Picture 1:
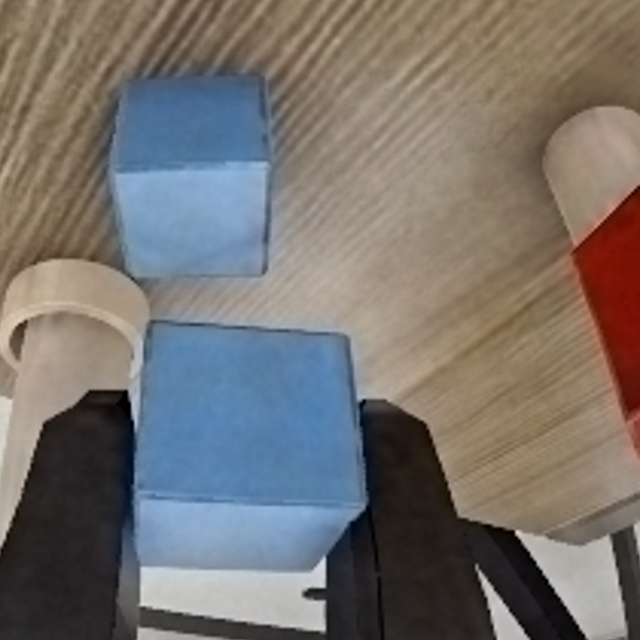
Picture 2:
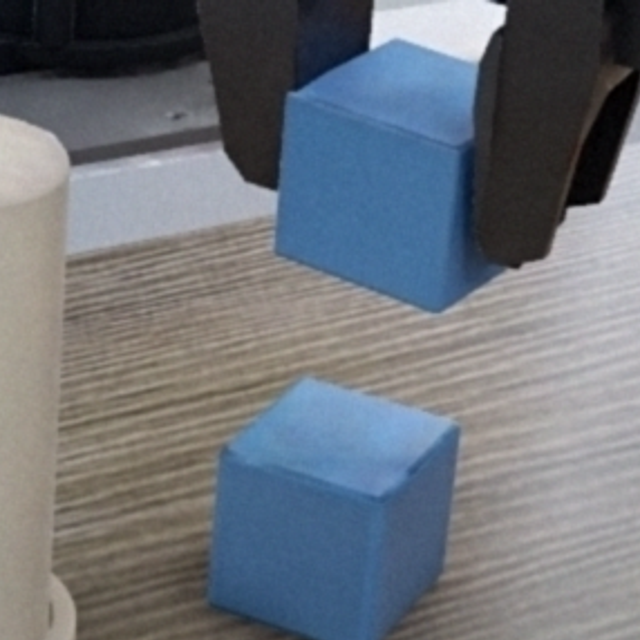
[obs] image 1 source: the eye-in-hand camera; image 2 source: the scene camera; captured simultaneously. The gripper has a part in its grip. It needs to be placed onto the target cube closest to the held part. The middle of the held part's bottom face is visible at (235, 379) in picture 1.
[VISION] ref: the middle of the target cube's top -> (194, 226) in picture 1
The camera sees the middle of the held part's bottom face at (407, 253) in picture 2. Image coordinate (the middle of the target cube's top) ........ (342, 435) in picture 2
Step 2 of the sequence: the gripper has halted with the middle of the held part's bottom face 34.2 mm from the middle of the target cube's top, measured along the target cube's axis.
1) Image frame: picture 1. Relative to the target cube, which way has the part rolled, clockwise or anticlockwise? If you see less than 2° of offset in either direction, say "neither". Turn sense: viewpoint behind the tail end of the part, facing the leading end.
Clockwise
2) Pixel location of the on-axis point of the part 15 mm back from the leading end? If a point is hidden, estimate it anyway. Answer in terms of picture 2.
(416, 163)
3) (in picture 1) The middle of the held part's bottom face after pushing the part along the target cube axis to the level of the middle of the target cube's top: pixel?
(233, 225)
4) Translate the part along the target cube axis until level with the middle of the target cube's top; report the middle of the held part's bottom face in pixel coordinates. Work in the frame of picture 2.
(385, 448)
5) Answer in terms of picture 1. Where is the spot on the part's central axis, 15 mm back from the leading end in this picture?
(236, 466)
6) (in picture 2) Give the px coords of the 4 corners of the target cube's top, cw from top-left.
(215, 450), (302, 371), (465, 421), (385, 504)
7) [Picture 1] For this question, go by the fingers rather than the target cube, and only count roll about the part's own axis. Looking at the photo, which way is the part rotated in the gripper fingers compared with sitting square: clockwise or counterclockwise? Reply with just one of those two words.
clockwise
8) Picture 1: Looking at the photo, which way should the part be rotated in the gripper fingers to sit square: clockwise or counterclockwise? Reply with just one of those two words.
counterclockwise
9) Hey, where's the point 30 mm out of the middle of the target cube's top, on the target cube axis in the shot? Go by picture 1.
(189, 359)
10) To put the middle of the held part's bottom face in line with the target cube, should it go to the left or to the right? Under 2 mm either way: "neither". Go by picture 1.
Left
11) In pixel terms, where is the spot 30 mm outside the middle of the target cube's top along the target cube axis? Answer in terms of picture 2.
(359, 265)
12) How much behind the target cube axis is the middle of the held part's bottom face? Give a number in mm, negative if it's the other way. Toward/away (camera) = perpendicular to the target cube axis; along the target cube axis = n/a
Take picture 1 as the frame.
-0.5
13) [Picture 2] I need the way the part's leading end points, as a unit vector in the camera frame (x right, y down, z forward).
[-0.11, 0.88, 0.47]
